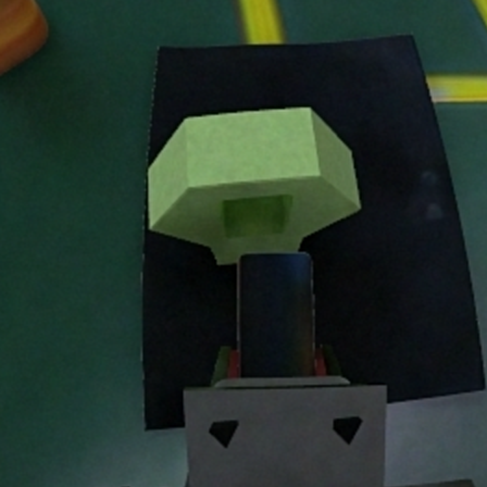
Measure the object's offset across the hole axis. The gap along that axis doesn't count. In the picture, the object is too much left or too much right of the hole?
Too much right
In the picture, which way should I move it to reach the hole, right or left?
left
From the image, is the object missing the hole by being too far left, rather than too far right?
No
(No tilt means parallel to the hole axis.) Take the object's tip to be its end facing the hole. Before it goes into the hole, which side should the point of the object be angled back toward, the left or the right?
It should be angled back toward the left.
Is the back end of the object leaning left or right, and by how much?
Left, 5°
